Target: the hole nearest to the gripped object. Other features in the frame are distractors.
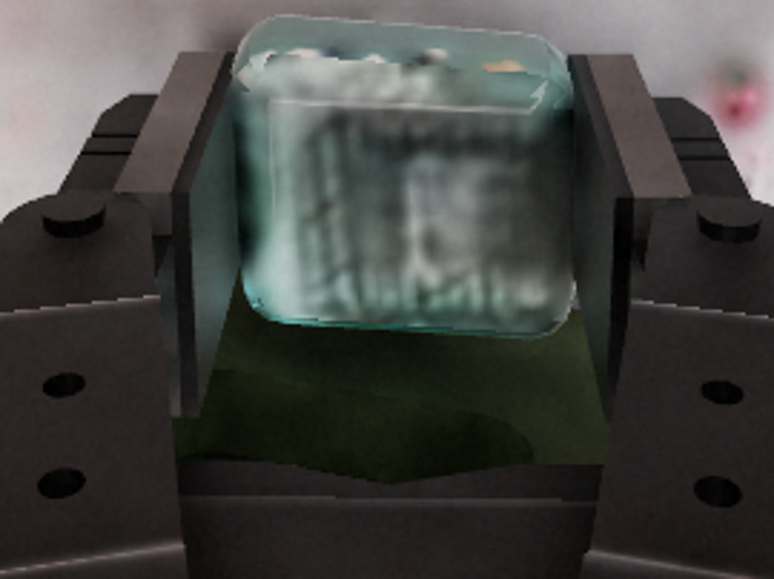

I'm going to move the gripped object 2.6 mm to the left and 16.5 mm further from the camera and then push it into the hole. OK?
No. That move goes the wrong way. Tilt the gripped object's rear end 7° to the right, pivoting on its leading end. Shift the gripped object 2.6 mm to the left and 16.5 mm nearer to the camera. Then push it straight in.
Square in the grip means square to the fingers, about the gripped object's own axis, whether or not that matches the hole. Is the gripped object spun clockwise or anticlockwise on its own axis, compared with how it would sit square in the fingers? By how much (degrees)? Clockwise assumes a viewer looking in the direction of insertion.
0°
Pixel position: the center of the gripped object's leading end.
(405, 306)
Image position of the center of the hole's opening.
(353, 443)
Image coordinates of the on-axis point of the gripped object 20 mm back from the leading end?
(416, 140)
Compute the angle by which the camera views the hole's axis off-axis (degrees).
54
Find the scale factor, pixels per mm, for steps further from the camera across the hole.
6.1
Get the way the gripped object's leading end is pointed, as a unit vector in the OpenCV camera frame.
[-0.06, 0.96, 0.26]
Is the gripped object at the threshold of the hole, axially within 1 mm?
No
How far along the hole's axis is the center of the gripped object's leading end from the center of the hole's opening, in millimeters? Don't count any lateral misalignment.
6.8 mm
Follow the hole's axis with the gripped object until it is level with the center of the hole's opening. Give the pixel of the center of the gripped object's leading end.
(394, 359)
